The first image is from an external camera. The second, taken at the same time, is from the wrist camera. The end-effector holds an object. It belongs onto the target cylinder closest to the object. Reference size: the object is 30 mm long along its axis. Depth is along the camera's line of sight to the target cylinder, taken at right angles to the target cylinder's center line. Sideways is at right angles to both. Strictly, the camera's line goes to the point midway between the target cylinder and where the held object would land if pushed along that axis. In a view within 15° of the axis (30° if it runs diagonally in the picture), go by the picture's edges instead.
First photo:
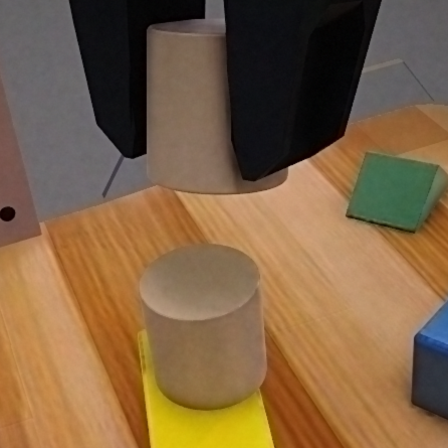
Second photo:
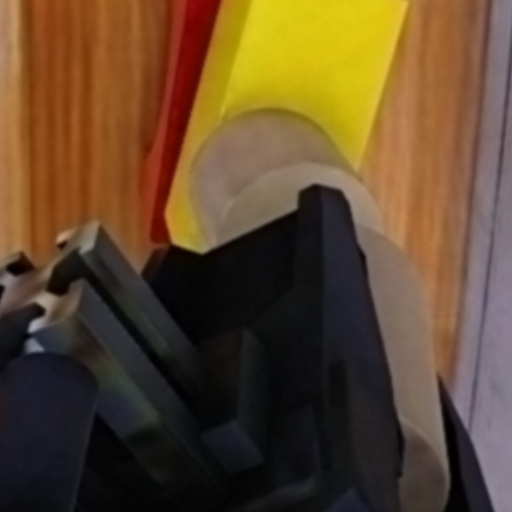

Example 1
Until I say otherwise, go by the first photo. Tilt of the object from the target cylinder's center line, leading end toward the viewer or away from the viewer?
toward

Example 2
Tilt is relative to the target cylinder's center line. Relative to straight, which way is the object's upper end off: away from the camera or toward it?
Its upper end is off away from the camera.

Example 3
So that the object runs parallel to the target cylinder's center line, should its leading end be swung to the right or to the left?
right

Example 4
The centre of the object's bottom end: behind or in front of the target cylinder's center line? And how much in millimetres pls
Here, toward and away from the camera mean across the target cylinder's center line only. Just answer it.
4 mm in front

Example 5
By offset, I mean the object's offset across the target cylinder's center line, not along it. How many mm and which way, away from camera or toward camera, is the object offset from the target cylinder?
4 mm toward the camera.
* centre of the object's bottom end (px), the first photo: (216, 177)
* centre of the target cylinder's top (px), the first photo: (198, 279)
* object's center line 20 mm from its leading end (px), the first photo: (219, 78)
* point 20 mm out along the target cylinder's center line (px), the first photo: (189, 207)
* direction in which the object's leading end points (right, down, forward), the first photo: [0.01, 0.92, 0.40]
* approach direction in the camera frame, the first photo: [0.16, 0.75, 0.64]
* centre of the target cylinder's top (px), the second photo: (301, 248)
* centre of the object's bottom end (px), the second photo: (315, 305)
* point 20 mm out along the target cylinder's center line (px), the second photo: (333, 307)
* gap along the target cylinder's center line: 29 mm
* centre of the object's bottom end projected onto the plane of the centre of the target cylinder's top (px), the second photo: (270, 216)
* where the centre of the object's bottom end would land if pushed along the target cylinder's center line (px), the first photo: (228, 286)

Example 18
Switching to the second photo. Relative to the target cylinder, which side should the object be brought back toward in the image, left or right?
Right

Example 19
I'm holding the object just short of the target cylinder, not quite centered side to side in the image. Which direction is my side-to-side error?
Leftward.

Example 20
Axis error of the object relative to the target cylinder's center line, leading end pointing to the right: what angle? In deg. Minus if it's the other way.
18

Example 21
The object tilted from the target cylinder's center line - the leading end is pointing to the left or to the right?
right
